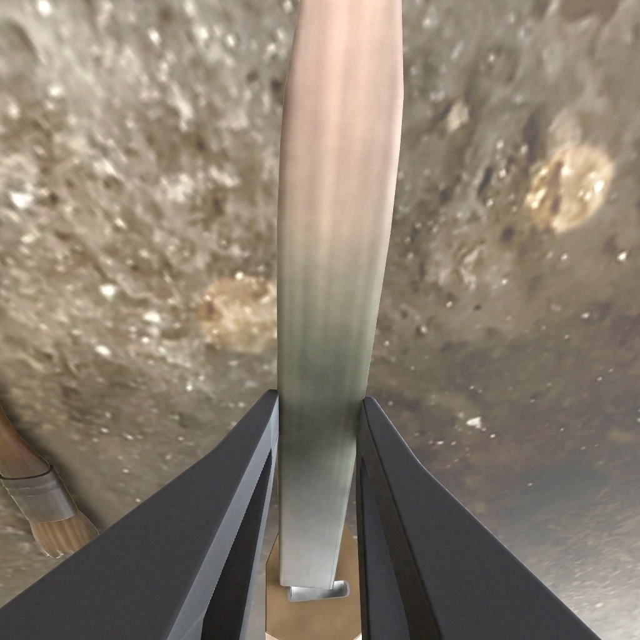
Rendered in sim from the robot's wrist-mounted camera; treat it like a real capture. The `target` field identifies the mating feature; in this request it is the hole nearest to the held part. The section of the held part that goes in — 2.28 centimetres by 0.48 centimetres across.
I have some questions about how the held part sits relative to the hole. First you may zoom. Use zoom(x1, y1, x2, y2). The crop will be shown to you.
zoom(200, 450, 390, 640)
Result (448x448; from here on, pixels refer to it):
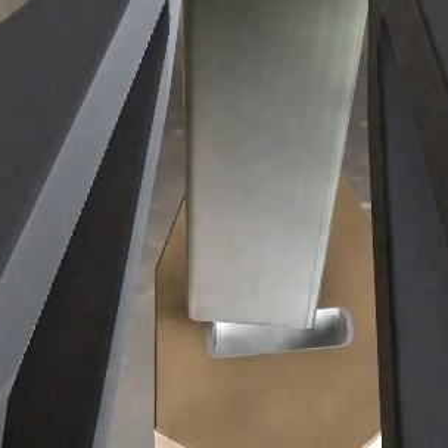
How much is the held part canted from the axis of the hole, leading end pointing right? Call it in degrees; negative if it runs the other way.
-1
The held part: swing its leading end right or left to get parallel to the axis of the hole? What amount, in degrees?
1 degree right
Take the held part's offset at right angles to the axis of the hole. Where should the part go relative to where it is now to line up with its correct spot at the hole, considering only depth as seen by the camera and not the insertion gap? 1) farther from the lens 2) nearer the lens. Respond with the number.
2
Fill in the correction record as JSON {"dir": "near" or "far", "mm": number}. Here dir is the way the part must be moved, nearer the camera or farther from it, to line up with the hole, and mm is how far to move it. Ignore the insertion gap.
{"dir": "near", "mm": 1.8}
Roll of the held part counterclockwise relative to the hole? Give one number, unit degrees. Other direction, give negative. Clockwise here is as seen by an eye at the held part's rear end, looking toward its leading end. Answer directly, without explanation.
-9
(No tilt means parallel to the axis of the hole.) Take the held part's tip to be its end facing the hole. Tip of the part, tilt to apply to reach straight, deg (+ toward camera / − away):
4°
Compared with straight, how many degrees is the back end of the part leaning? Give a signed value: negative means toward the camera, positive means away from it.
-4°
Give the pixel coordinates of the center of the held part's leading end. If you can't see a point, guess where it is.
[250, 314]
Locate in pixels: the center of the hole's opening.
[279, 331]
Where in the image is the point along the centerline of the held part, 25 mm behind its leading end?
[255, 249]
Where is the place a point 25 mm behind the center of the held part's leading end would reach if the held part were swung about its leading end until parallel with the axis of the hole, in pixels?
[254, 239]
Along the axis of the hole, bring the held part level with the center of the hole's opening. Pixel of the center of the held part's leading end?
[250, 317]
